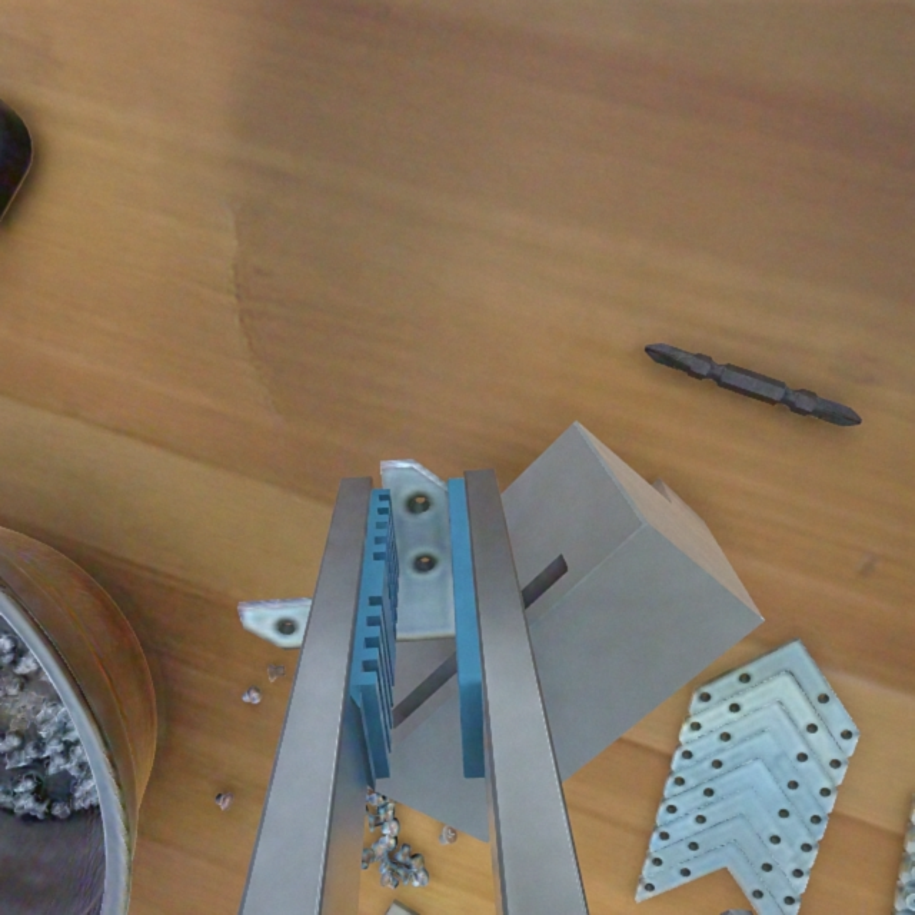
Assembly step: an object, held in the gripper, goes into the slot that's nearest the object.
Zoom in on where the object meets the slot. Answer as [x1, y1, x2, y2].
[200, 420, 620, 840]
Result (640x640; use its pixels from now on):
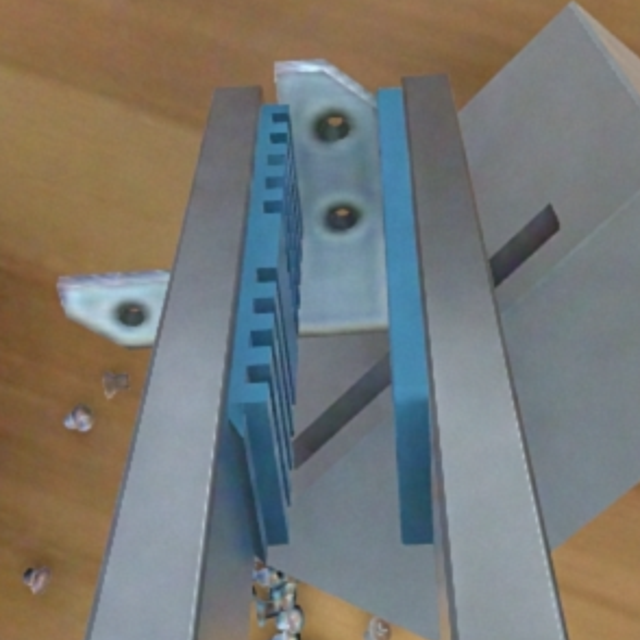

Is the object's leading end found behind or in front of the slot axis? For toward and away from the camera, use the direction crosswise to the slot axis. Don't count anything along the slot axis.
Behind

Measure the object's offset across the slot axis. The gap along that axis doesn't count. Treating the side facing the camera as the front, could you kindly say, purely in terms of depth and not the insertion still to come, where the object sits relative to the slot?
Behind it

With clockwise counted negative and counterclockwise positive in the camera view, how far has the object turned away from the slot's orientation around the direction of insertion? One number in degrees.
-7.2°

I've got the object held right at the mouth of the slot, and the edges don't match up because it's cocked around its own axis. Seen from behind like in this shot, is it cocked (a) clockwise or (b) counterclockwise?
a

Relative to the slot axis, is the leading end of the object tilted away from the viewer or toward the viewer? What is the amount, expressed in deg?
Away, 0.1 degrees

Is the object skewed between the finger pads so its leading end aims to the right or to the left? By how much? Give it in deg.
Right, 44.9 degrees
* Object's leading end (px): (399,327)
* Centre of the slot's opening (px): (418,341)
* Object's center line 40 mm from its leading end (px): (167,186)
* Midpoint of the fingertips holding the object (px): (337,159)
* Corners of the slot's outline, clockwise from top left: (292,441), (550,202), (562,227), (294,472)
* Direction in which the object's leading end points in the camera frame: [0.73, 0.55, 0.40]
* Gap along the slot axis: 0.6 mm
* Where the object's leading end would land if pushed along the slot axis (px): (402,329)
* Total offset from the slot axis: 5.1 mm
